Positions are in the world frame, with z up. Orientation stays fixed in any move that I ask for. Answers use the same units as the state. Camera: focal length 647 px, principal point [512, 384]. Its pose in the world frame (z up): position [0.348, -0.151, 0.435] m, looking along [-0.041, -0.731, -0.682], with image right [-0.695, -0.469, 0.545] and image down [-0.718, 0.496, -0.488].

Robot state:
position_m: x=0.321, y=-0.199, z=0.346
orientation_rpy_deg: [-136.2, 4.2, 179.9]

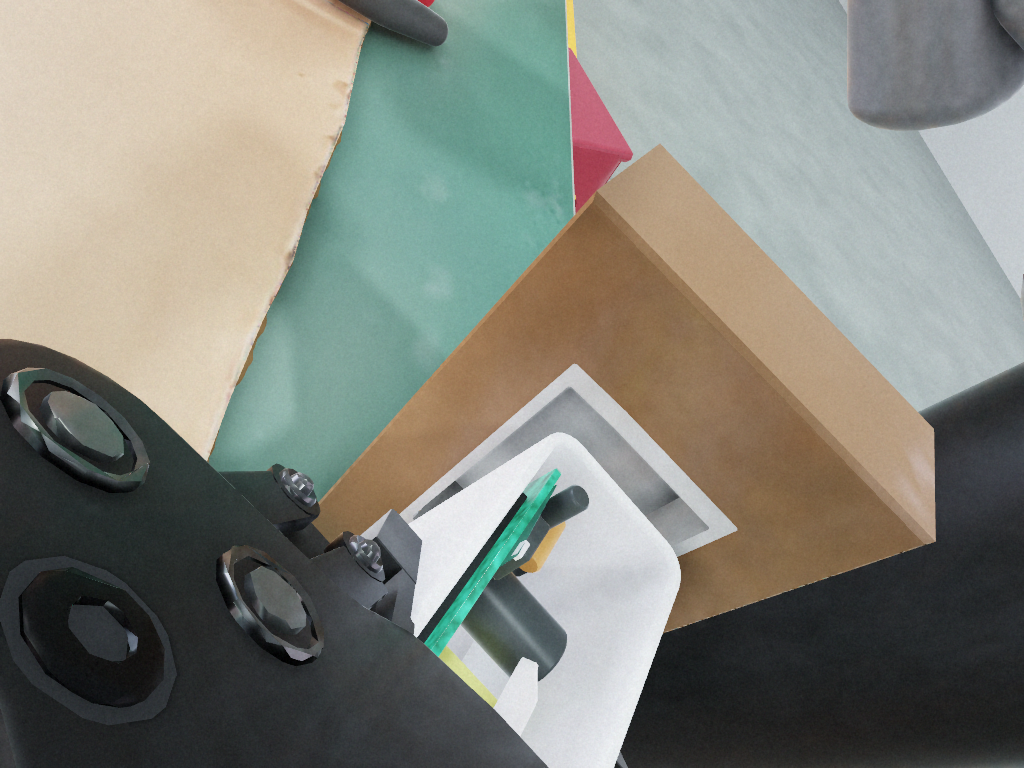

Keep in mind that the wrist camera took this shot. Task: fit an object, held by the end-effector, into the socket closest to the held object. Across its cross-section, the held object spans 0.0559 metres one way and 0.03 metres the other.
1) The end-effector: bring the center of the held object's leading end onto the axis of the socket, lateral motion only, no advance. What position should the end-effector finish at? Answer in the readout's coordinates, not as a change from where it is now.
x=0.321, y=-0.199, z=0.349
